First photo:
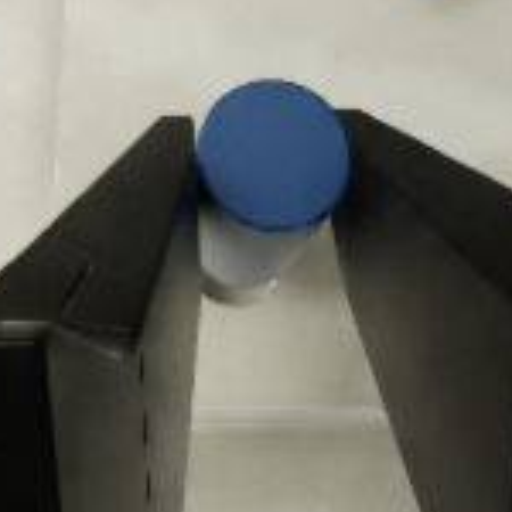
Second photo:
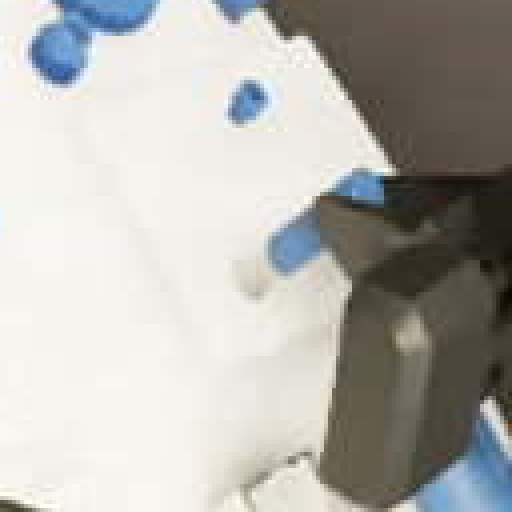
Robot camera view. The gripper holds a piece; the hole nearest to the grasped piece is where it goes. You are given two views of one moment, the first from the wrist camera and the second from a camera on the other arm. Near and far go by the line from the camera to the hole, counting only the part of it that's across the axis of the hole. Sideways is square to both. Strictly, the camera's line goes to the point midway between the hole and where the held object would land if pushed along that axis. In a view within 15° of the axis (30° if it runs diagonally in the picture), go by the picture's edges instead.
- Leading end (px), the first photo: (244, 233)
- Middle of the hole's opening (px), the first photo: (232, 253)
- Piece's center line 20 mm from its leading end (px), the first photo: (253, 207)
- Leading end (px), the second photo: (282, 254)
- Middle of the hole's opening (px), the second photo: (248, 278)
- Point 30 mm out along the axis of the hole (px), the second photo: (296, 231)
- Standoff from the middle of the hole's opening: 20 mm
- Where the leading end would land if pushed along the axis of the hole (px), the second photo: (251, 284)
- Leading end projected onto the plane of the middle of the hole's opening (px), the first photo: (230, 268)
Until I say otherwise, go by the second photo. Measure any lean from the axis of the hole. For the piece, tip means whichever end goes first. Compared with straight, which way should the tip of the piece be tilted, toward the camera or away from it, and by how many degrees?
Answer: Toward the camera, 5.1°
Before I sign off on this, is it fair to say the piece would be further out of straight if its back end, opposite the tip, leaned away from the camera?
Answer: No
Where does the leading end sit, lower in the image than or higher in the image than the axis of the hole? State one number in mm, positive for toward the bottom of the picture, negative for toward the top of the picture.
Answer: 2
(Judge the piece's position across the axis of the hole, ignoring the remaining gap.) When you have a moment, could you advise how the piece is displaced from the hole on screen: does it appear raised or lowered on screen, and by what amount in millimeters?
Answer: Lowered, 2 mm
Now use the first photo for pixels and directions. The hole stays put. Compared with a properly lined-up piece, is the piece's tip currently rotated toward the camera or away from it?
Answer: The tip is rotated 8.3° away from the camera.
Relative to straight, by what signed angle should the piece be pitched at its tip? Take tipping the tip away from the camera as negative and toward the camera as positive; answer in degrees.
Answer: +8.3°
